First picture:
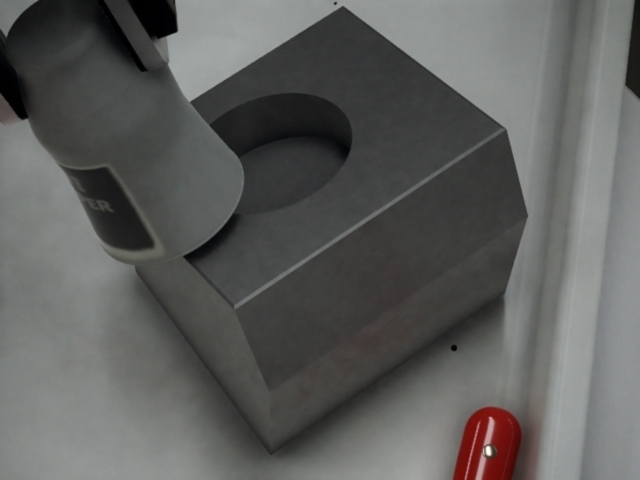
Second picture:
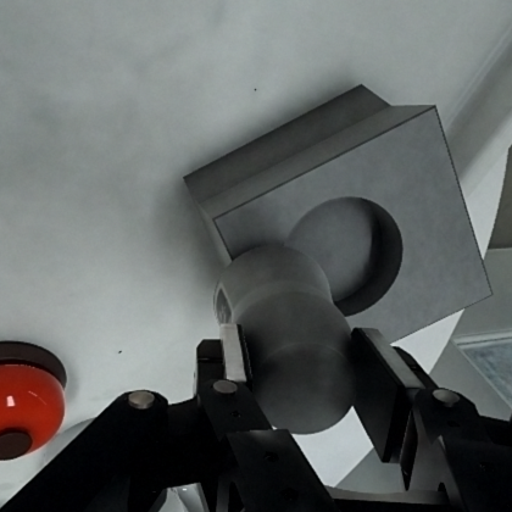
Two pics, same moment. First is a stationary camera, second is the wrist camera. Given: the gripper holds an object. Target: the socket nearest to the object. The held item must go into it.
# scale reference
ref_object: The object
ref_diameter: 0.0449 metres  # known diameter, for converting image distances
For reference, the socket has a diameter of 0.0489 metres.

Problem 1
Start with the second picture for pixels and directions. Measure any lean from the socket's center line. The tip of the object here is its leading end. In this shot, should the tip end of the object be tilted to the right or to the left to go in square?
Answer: It should be tilted to the left.
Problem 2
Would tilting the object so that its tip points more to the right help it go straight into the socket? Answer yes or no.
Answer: no
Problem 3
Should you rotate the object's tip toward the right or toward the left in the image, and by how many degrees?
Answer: Toward the left, 7°
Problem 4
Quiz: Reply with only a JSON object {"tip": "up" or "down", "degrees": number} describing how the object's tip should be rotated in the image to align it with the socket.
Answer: {"tip": "down", "degrees": 2}
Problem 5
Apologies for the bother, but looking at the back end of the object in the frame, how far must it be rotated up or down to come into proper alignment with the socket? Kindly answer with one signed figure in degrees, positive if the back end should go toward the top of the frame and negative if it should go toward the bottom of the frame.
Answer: +2°
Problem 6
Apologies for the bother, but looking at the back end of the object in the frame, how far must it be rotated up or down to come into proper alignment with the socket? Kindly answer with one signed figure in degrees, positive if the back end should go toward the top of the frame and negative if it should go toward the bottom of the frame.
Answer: +2°
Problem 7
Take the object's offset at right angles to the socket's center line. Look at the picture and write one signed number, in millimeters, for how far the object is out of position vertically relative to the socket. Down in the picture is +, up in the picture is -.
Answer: +14.9 mm
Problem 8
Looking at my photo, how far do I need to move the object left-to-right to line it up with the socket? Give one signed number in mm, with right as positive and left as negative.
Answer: +28.6 mm
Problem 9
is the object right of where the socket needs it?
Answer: no
